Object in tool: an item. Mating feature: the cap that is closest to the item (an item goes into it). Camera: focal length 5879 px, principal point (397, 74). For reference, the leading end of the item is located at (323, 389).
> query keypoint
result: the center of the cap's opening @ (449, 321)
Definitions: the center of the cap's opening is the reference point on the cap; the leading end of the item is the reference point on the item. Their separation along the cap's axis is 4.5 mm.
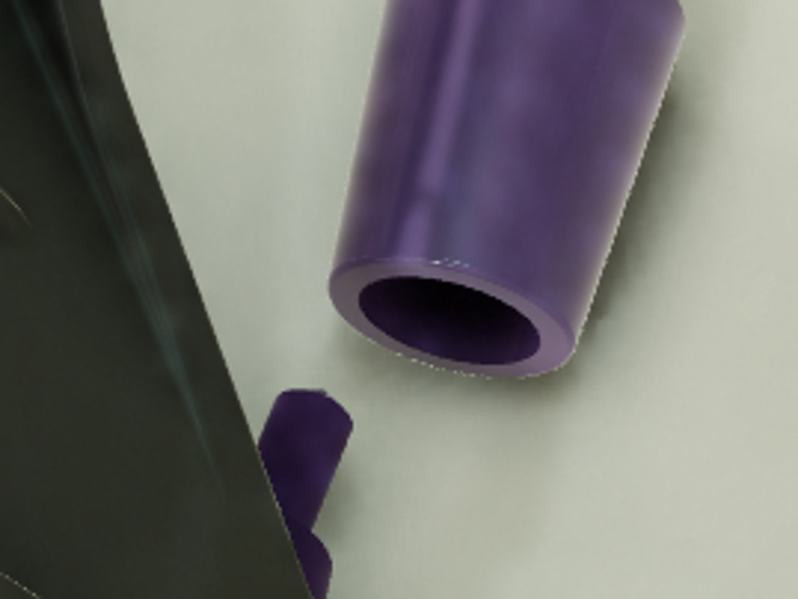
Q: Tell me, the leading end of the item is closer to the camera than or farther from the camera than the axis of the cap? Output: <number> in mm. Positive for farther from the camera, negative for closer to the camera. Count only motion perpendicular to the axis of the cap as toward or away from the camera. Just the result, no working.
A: 4.7
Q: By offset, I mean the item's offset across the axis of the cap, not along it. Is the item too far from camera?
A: Yes
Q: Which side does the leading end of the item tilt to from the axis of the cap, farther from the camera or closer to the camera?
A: Farther
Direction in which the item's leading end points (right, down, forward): [0.31, -0.74, 0.60]
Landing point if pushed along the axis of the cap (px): (342, 323)
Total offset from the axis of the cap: 7.7 mm
